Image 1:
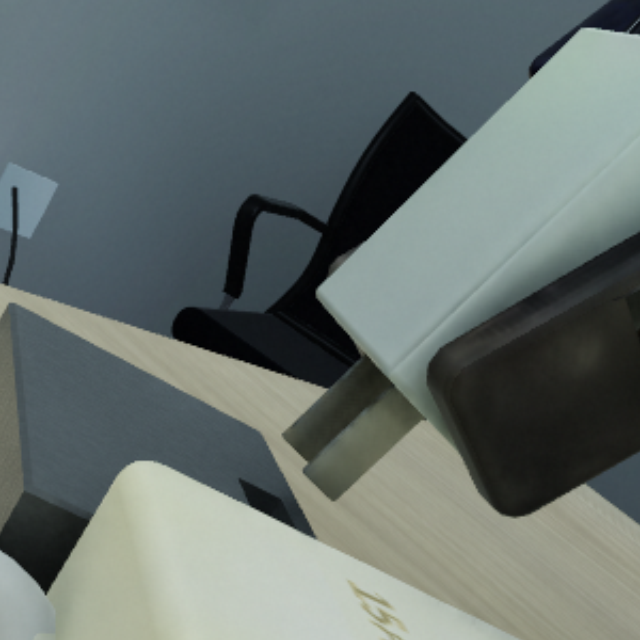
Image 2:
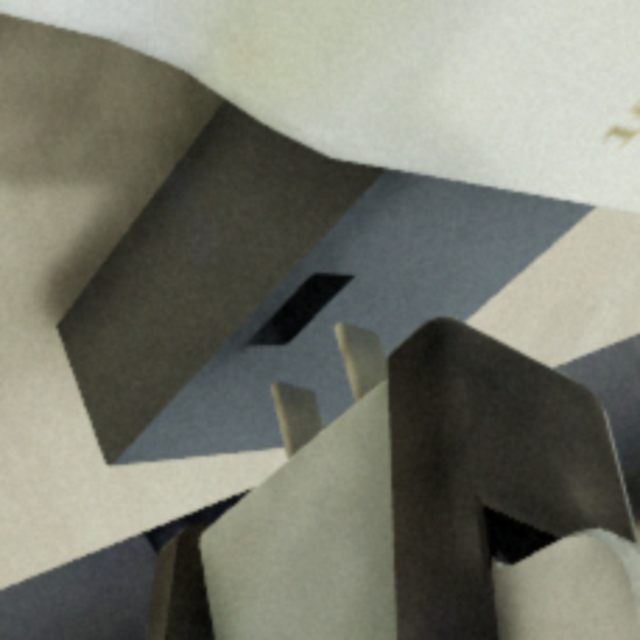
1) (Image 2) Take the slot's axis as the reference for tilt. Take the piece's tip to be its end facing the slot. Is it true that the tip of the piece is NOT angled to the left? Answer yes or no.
yes
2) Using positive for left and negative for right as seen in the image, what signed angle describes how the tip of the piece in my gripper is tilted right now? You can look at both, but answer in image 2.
-10°
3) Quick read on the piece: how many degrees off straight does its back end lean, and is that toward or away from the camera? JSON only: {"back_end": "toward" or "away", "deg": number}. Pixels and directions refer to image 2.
{"back_end": "toward", "deg": 11}
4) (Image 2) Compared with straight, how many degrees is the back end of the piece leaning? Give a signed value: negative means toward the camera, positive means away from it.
-11°
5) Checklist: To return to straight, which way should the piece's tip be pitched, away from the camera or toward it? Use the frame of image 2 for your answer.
The tip should be pitched 11° toward the camera.
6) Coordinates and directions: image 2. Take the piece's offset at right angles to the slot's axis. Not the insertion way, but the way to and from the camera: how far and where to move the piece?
0.9 mm farther from the camera
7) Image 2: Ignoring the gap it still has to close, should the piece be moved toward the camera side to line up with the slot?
No
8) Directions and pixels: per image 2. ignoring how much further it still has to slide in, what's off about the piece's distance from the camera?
it's too close
